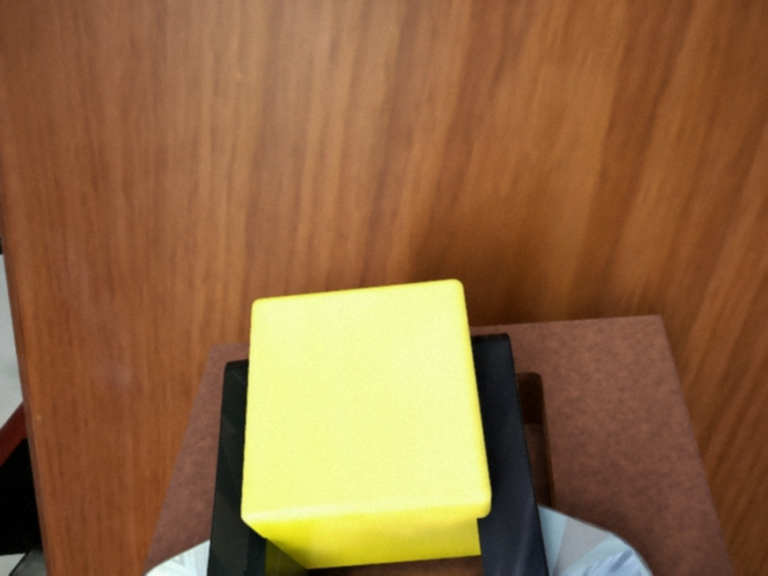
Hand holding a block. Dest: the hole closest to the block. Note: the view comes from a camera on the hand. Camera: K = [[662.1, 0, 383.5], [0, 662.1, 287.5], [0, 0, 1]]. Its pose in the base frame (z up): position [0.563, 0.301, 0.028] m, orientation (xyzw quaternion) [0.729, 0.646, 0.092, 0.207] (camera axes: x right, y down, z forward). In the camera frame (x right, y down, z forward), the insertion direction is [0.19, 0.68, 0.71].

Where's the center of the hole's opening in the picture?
(452, 457)
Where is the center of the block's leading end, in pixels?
(387, 463)
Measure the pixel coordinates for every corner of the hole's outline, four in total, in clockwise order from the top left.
(367, 380), (541, 371), (562, 556), (349, 557)
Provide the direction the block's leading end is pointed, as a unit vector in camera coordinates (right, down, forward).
[0.11, 0.54, 0.83]
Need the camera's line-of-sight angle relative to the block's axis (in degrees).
19 deg
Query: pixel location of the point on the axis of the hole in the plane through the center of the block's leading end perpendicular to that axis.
(448, 442)
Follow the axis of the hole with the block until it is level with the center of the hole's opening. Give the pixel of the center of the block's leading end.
(393, 478)
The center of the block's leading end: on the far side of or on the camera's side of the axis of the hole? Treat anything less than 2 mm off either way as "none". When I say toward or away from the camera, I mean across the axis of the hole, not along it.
none
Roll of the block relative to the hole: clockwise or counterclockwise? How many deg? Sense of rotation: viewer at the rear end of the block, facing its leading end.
counterclockwise, 5 deg
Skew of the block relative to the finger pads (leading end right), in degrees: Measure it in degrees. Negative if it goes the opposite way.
-2
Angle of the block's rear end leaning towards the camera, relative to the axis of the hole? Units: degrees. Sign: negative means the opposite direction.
11
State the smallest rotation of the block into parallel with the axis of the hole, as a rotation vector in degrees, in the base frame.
[2, -10, 5]
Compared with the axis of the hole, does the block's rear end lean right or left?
right
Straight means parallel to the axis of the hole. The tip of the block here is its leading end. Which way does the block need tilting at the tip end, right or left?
Right
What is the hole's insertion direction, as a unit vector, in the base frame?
[0.92, 0.00, -0.38]
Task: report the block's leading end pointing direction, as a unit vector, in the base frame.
[0.84, -0.09, -0.54]
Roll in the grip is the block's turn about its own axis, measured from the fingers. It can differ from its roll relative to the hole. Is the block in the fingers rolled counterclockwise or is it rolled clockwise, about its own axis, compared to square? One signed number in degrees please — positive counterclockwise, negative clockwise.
0
